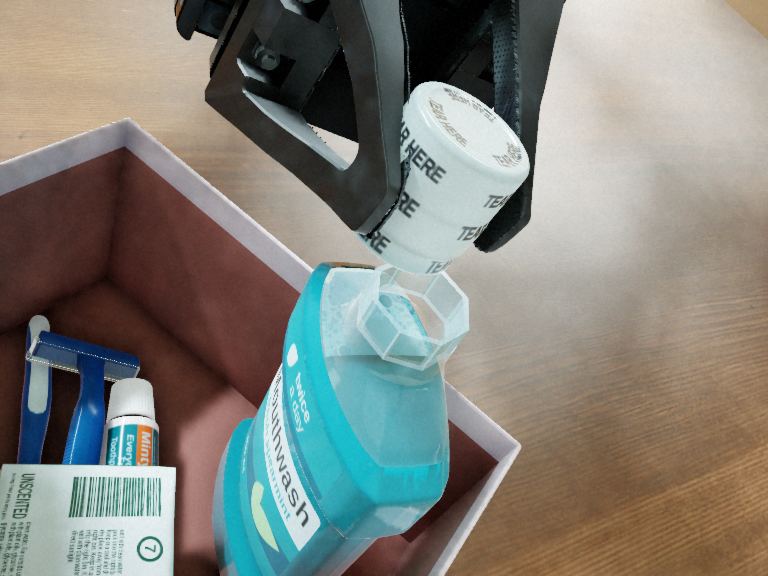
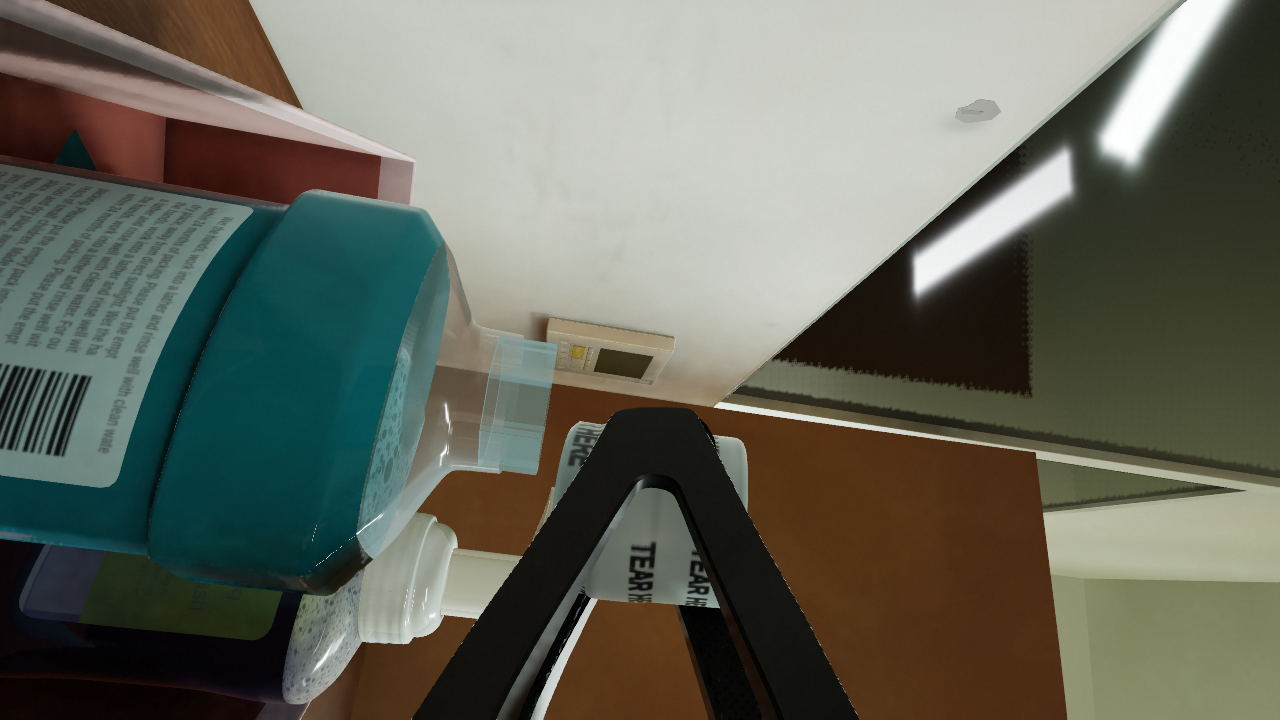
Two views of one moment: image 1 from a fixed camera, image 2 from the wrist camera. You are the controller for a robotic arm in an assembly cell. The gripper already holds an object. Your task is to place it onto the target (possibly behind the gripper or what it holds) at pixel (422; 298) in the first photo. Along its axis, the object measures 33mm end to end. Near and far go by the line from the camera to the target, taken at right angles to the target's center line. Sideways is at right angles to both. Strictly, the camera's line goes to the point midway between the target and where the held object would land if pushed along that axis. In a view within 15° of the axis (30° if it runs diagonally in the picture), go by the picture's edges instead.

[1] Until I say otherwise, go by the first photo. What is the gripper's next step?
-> Swing the object's tail end 7° left and 8° towards the camera, pivoting on its leading end. Move the object 1.44 cm right and 0.98 cm towards the camera. Then slide it straight on.
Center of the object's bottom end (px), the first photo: (395, 227)
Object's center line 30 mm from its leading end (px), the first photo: (469, 135)
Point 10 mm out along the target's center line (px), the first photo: (439, 272)
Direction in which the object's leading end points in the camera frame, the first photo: [-0.52, 0.62, 0.59]
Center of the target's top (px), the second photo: (547, 409)
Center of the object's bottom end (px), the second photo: (565, 503)
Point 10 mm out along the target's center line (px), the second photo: (597, 416)
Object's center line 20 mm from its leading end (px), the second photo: (670, 514)
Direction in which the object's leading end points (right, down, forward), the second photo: [-0.99, -0.09, 0.06]
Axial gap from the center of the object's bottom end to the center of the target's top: 0.63 cm
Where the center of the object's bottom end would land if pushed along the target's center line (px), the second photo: (532, 499)
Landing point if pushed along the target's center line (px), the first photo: (386, 244)
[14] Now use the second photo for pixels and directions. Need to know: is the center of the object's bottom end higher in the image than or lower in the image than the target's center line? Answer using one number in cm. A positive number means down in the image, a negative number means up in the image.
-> +1.74
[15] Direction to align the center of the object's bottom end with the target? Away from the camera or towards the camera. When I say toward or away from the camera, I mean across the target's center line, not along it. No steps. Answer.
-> Away
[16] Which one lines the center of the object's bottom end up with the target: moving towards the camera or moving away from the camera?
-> Away
